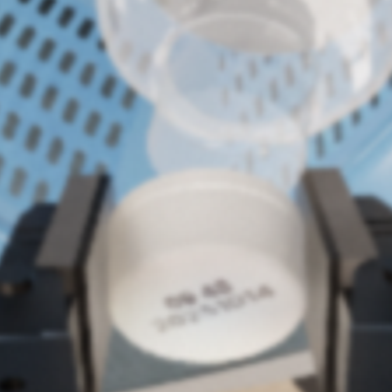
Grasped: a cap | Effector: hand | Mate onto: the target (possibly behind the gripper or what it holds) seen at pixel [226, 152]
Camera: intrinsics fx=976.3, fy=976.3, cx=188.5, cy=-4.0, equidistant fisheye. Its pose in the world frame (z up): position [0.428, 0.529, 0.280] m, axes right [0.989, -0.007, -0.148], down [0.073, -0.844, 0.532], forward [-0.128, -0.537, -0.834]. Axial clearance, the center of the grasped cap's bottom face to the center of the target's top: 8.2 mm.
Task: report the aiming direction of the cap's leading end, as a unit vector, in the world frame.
[-0.16, 0.06, -0.98]
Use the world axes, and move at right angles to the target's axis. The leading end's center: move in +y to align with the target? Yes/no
yes
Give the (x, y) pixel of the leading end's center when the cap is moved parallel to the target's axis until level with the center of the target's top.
[212, 199]
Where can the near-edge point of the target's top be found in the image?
[237, 89]
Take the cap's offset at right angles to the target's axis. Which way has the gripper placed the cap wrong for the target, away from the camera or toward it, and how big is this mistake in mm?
Away from the camera, 11 mm.
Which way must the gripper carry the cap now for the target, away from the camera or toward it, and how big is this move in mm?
Toward the camera, 11 mm.
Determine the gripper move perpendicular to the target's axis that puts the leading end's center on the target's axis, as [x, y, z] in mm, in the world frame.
[2.1, 10.4, 0.0]
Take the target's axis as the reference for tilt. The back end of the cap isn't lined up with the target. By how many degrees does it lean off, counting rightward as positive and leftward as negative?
+10°
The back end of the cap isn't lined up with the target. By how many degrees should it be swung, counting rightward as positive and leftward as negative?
-10°
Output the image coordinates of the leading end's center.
[205, 235]
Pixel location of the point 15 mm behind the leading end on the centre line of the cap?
[208, 313]
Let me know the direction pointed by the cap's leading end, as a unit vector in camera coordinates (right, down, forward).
[-0.02, -0.58, 0.81]
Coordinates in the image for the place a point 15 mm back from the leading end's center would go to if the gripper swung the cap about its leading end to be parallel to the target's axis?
[191, 309]
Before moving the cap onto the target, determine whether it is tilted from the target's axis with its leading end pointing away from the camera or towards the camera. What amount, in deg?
towards, 2°
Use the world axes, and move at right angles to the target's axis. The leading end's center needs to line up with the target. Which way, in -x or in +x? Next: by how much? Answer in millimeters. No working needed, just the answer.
+x, 2 mm
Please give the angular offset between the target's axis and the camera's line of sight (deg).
42°
